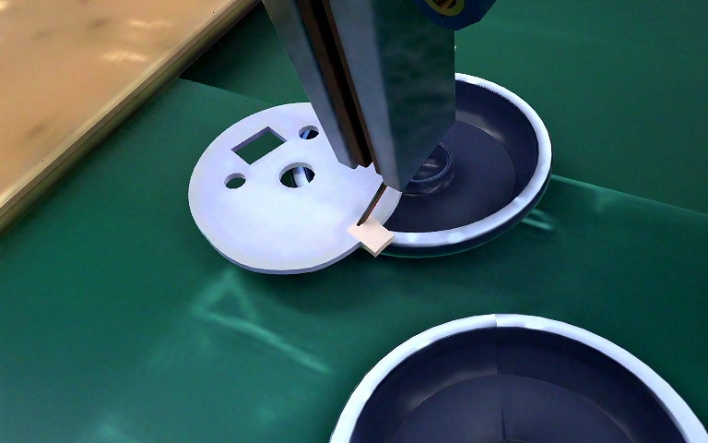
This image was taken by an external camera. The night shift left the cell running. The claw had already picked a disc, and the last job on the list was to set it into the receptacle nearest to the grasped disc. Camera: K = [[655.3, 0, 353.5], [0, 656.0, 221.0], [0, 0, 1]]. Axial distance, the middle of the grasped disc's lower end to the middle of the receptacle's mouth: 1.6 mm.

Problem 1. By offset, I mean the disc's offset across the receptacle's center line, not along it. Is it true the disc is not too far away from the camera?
Yes
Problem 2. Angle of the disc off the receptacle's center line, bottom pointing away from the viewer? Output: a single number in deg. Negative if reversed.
1
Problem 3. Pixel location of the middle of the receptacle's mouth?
(418, 146)
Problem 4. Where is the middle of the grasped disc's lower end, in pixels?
(304, 182)
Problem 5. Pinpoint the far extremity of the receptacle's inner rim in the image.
(403, 78)
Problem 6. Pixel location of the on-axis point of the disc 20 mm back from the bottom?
(290, 119)
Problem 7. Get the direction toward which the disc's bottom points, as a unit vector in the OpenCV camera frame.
[0.09, 0.65, 0.75]
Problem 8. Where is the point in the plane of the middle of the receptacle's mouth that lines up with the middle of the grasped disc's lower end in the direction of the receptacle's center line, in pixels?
(305, 187)
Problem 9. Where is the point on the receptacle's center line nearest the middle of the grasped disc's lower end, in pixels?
(418, 141)
